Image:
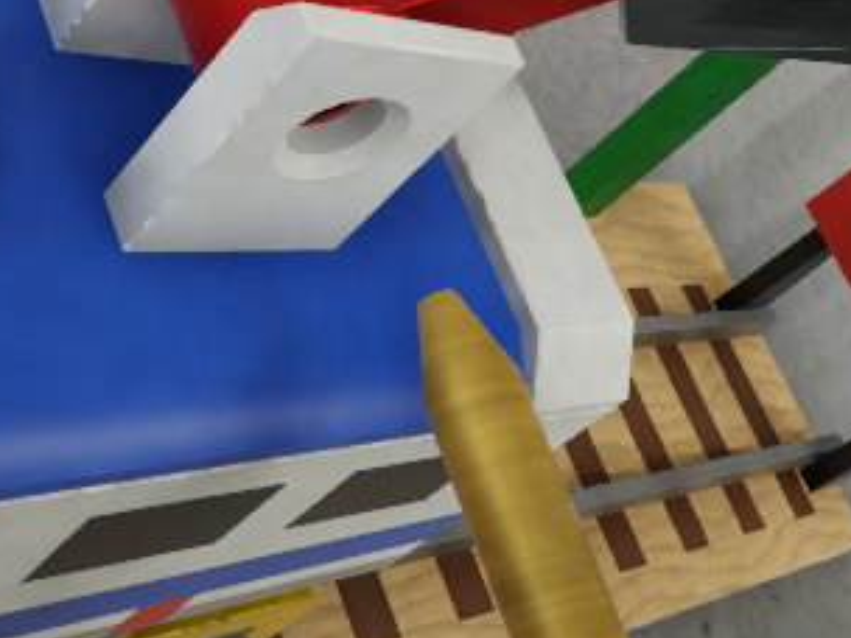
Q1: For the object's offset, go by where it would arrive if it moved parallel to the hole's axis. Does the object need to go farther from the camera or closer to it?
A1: Closer to the camera, by 4.2 mm.
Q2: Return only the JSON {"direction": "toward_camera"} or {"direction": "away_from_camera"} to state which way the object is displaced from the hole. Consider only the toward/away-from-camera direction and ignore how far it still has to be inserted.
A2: {"direction": "away_from_camera"}
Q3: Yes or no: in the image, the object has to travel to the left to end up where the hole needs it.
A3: Yes
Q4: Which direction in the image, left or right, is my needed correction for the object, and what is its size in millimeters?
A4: Left, 2.2 mm
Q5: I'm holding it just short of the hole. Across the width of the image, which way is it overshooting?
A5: To the right.
